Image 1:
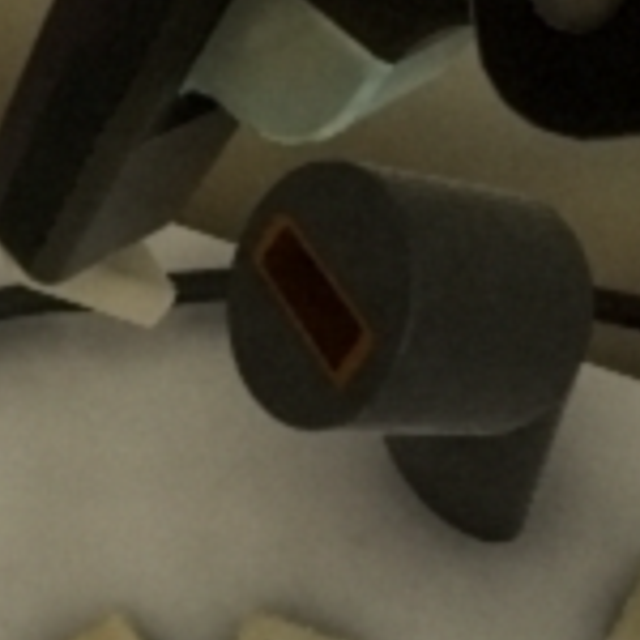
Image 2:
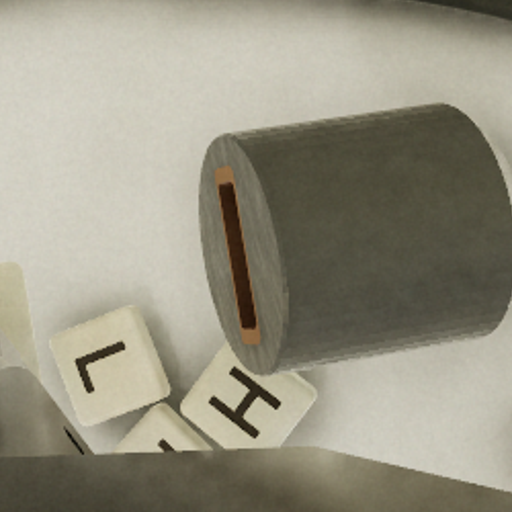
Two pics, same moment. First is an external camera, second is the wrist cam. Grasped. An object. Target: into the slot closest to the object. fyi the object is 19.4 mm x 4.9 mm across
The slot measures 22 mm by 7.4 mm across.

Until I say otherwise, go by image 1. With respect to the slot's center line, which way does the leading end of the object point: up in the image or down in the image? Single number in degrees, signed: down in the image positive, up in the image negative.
11.1

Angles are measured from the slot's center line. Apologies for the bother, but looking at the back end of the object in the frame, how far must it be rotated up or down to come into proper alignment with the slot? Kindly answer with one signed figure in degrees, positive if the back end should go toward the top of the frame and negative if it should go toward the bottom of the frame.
-11.1°

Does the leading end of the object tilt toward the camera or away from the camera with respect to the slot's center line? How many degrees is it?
8.7 deg away

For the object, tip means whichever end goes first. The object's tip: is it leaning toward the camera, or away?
away

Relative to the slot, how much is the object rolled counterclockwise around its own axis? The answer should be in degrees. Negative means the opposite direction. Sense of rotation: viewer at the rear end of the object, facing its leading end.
1.6

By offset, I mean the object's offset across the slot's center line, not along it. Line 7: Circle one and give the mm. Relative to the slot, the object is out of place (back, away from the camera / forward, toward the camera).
Forward, toward the camera, 8.7 mm

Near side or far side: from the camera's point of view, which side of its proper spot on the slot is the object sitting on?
Near side
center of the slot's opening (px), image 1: (309, 294)
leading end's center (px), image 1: (136, 257)
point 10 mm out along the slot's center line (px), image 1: (250, 289)
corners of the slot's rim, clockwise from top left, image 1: (286, 221), (365, 331), (334, 373), (260, 262)
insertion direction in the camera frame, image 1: [0.86, 0.05, 0.50]
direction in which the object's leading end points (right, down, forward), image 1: [0.74, 0.23, 0.63]
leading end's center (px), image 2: (29, 330)
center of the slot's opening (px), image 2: (237, 255)
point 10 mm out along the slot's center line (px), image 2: (172, 265)
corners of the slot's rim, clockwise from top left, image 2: (217, 184), (232, 179), (257, 329), (241, 328)
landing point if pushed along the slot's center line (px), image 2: (259, 292)
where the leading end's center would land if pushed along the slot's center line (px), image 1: (358, 281)
